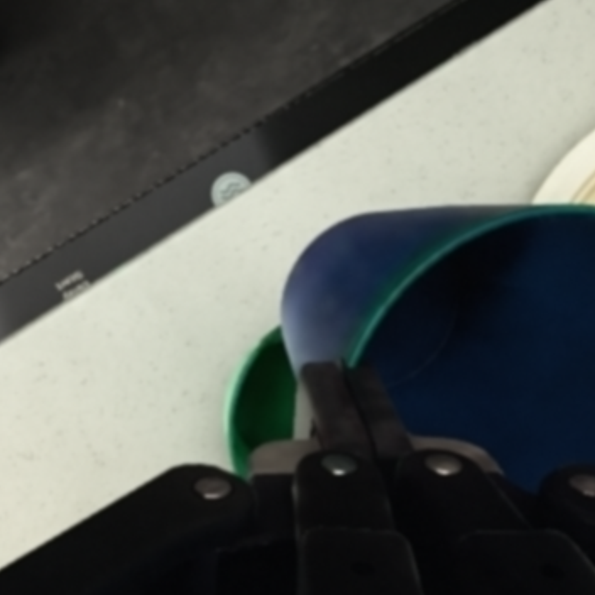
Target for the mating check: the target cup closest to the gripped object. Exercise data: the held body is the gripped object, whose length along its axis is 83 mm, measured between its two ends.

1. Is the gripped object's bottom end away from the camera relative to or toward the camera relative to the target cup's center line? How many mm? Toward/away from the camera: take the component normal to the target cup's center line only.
toward, 11 mm
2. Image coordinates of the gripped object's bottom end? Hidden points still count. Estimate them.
[370, 305]
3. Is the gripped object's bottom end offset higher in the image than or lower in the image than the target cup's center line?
higher
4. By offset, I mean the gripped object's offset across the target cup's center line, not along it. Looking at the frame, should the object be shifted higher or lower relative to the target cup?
Lower
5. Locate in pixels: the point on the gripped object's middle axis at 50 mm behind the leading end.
[455, 362]
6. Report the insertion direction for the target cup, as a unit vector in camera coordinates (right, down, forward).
[-0.09, -0.07, 0.99]
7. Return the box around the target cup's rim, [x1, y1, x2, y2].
[232, 303, 476, 551]
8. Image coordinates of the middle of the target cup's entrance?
[356, 428]
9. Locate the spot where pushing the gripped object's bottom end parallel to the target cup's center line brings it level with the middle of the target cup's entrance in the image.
[344, 306]
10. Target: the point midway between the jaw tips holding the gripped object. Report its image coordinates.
[333, 408]
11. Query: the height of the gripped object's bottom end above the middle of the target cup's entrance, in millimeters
23 mm
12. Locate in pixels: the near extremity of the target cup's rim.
[234, 406]
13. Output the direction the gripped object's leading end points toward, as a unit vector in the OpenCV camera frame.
[-0.14, -0.33, 0.93]
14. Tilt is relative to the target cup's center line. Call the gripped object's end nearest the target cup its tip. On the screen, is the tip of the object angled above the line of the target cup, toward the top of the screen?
Yes
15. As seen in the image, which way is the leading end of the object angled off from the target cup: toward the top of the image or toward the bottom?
top
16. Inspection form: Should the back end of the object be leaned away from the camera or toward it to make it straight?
The back end should be leaned 6° toward the camera.
